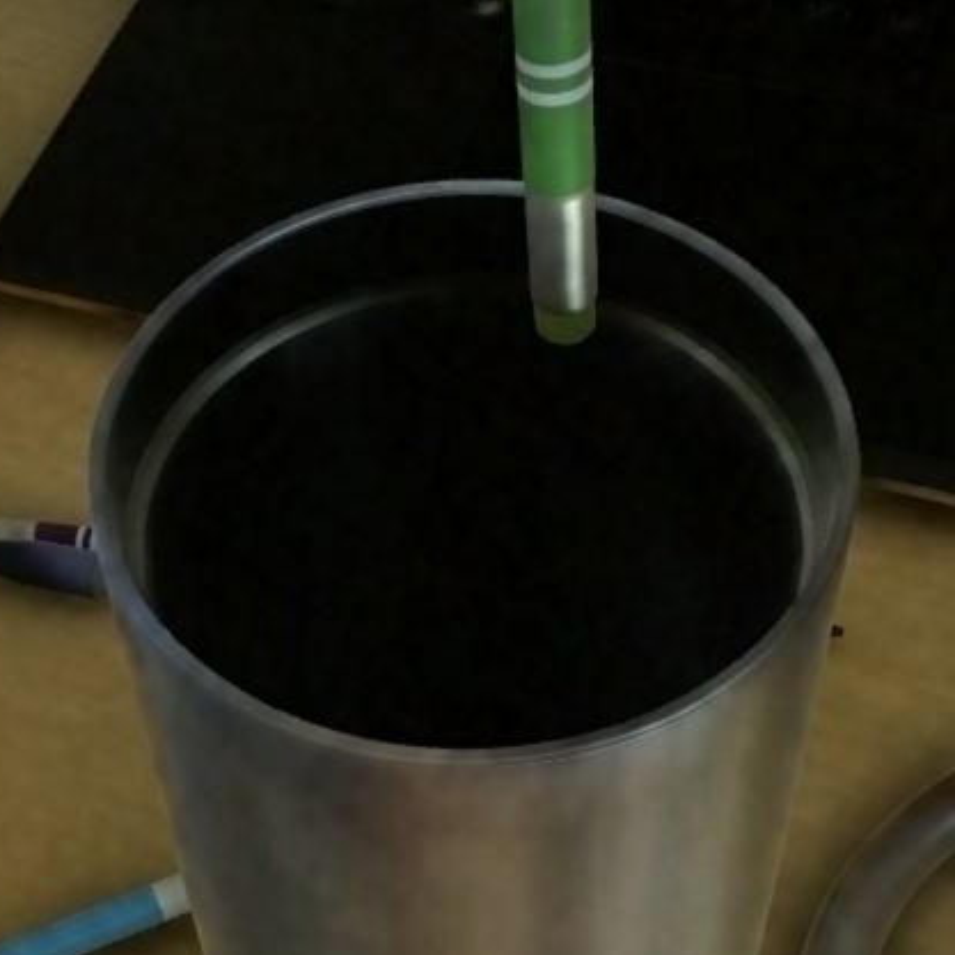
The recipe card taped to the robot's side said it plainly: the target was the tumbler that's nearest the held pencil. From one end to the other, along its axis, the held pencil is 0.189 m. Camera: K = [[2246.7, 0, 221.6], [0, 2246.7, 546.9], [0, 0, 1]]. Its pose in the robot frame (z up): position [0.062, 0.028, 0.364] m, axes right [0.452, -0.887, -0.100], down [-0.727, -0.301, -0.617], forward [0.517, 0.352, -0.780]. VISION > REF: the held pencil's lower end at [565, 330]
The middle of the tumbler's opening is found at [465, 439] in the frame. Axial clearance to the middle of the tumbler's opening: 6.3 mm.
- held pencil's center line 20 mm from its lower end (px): [558, 171]
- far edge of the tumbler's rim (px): [470, 186]
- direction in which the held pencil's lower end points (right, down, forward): [0.14, 0.70, 0.70]
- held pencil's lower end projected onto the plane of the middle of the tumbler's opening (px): [564, 371]
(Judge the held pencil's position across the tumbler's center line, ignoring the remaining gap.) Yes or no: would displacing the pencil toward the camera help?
Yes
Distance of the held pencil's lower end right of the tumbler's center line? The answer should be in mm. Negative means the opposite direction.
10.2
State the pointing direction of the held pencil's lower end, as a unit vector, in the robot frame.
[-0.09, -0.09, -0.99]
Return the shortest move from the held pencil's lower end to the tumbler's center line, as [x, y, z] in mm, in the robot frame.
[-12.6, 5.9, 0.0]
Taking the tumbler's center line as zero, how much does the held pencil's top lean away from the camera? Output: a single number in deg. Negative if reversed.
7
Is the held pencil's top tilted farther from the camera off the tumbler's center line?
yes
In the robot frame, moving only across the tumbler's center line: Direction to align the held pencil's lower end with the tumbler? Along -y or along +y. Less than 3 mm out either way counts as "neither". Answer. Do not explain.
+y
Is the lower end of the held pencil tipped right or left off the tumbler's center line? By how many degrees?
3 deg right
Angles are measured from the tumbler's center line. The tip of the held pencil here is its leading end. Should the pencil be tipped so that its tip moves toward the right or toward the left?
Its tip should move toward the left.
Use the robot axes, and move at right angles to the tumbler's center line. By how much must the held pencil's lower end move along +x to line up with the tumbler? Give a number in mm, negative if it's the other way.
-12.6
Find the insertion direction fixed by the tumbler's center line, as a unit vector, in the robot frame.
[0.00, 0.00, -1.00]
